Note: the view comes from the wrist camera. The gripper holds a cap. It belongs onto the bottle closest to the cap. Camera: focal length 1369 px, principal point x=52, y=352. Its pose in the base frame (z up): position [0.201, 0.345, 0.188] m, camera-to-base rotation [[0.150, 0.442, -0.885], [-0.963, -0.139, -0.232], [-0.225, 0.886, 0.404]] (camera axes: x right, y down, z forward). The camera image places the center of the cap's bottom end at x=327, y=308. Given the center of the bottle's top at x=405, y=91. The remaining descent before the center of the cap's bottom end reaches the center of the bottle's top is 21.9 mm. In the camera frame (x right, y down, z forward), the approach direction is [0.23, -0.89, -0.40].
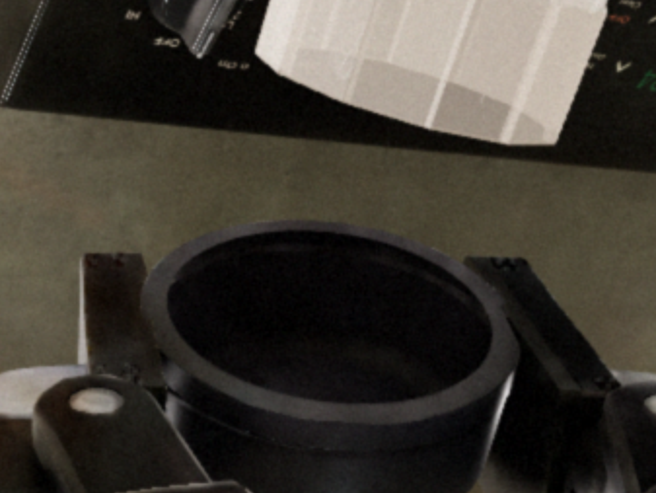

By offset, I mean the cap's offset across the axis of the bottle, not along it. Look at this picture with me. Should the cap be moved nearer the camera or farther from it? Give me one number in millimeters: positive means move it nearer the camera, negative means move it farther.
-17.3 mm
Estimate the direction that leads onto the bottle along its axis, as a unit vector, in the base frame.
[0.00, 0.00, -1.00]
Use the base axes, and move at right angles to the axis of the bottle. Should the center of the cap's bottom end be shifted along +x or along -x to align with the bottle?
-x
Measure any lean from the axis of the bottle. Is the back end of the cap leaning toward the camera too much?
No
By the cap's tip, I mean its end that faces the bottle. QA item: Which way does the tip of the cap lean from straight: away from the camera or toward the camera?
The tip leans 14° toward the camera.
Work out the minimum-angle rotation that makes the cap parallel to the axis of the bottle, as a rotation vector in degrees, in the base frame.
[-14, 8, 0]
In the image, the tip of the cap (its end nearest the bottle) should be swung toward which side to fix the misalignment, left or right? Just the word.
right
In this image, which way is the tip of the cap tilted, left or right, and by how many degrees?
Left, 9 degrees
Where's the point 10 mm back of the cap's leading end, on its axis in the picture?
x=316, y=381
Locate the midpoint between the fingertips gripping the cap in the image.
x=291, y=327
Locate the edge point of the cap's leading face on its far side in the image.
x=351, y=220
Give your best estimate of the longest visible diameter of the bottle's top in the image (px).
313
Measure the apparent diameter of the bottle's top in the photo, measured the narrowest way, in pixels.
54
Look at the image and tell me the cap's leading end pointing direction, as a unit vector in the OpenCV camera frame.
[0.01, -0.82, -0.57]
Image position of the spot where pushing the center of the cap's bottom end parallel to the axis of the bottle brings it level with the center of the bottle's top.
x=392, y=117
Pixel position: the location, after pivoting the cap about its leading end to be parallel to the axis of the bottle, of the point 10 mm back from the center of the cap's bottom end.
x=300, y=387
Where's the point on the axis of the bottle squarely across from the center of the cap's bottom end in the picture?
x=346, y=265
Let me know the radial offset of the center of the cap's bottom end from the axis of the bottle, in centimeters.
1.73
